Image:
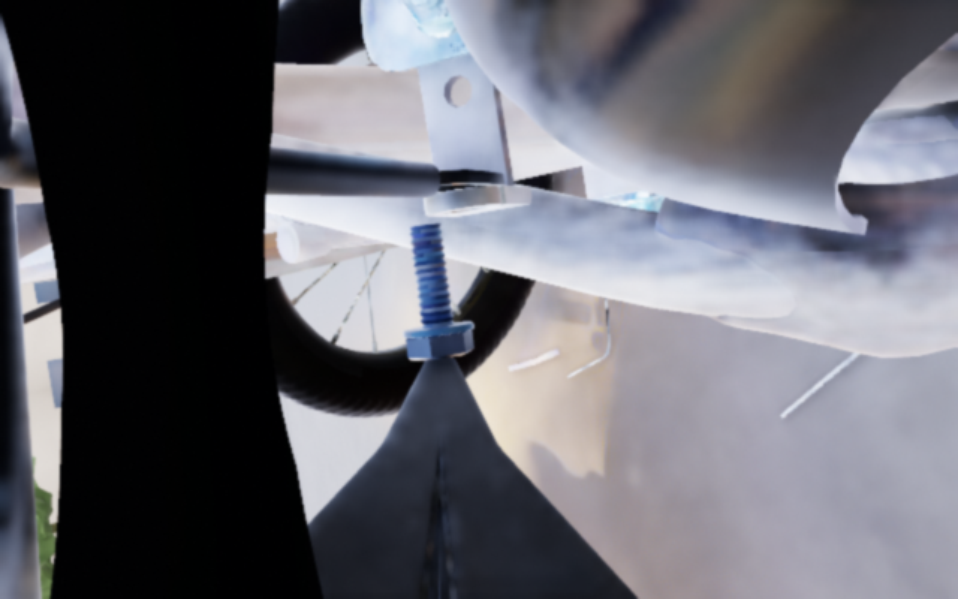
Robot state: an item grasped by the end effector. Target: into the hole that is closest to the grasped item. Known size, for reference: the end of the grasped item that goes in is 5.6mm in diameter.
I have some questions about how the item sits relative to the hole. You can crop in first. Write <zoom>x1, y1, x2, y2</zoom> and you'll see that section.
<zoom>290, 170, 560, 440</zoom>
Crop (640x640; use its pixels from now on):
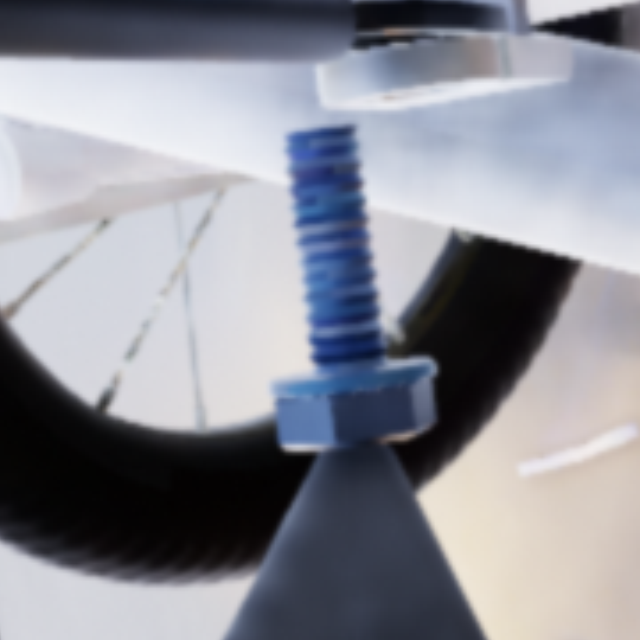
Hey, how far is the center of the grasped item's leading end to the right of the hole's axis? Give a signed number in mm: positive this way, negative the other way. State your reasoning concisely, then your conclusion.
Leading end at [318, 130], hole at [412, 93]
Gap along the axis ≈ 1.0 mm
Pushed straight in, it lands at [316, 116]
Its miss has a component of 97.6 px to the left
Scale that way ≈ 14.67 px/mm
Offset = 97.6 / 14.67 = 6.7 mm
Final answer: -6.7
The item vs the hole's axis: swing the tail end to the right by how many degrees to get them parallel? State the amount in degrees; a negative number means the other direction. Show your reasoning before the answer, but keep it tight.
Leading end at [318, 130]
20 mm back along its center line: [356, 411]
If it were straight, that would be at [358, 411]
The difference has a component of 2.1 px to the left
At about 14.13 px/mm, that's 2.1 / 14.13 = 0.1 mm
Its tail end leans asin(0.1 / 20) = 0° that way
Final answer: 0
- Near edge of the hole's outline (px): [413, 89]
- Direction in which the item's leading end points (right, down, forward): [-0.13, -0.99, -0.04]
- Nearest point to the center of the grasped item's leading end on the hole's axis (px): [414, 108]
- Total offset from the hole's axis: 11.8 mm
